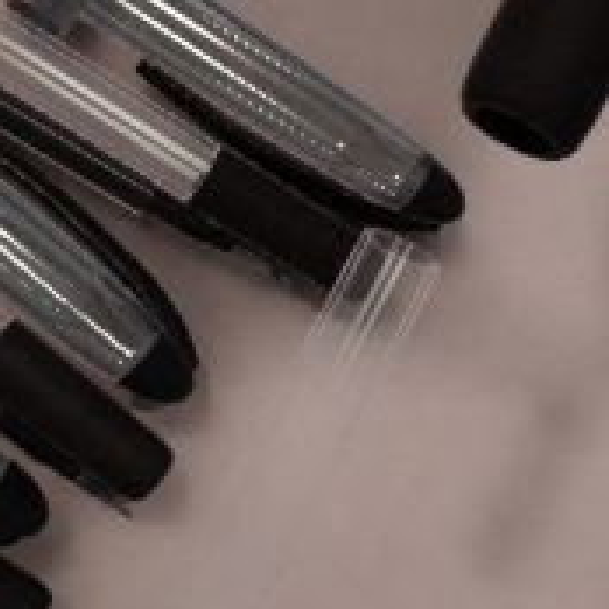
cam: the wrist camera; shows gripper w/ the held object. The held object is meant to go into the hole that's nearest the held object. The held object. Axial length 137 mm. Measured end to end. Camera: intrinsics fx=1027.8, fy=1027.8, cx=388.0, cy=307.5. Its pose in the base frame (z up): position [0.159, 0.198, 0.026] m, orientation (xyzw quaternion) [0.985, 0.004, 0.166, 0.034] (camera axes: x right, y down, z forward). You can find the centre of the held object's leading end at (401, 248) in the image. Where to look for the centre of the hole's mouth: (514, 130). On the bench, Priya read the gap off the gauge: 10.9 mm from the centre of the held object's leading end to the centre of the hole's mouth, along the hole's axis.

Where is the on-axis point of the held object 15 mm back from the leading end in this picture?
(296, 453)
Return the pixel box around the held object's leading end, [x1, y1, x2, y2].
[364, 227, 439, 269]
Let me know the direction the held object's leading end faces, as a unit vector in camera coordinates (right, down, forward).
[0.45, -0.88, 0.18]
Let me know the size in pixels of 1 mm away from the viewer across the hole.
3.8
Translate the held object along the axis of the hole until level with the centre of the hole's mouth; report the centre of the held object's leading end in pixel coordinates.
(476, 103)
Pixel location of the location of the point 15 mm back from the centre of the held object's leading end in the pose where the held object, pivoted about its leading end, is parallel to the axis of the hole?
(297, 452)
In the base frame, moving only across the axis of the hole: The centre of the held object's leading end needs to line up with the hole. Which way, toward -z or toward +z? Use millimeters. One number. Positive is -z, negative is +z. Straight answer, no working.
0.6
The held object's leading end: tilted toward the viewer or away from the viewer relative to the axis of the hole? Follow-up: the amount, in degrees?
Away, 8 degrees
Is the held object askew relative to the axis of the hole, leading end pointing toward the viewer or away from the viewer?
Away
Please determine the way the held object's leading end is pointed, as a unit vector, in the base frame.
[0.48, 0.87, -0.08]
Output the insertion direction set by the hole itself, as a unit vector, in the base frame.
[0.45, 0.89, 0.05]
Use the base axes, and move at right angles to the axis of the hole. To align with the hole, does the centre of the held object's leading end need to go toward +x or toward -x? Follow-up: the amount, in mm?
+x, 3.1 mm
